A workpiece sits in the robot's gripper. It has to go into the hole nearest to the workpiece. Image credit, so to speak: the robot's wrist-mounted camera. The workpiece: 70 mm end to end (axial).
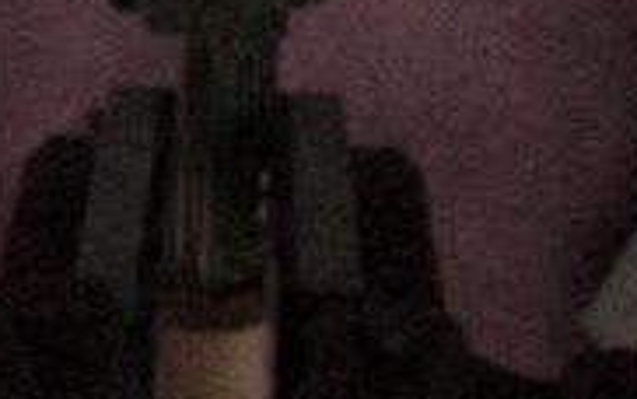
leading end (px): (216, 264)
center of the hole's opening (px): (226, 277)
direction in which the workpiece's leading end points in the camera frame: [0.03, 0.66, 0.75]
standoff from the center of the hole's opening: 4 mm
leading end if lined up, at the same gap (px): (221, 244)
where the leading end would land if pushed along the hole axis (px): (221, 297)
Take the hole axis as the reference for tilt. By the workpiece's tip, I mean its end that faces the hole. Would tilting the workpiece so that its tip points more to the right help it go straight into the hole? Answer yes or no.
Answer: yes
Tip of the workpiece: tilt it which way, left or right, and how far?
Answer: 6° to the right
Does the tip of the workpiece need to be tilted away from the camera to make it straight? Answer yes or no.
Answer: no
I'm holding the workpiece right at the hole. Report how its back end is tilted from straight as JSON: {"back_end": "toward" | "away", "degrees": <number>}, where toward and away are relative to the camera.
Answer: {"back_end": "toward", "degrees": 20}
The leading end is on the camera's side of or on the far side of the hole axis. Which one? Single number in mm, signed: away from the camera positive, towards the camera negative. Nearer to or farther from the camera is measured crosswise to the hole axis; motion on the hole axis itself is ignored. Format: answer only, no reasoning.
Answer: -3
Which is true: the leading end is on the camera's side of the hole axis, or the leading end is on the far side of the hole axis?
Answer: camera's side
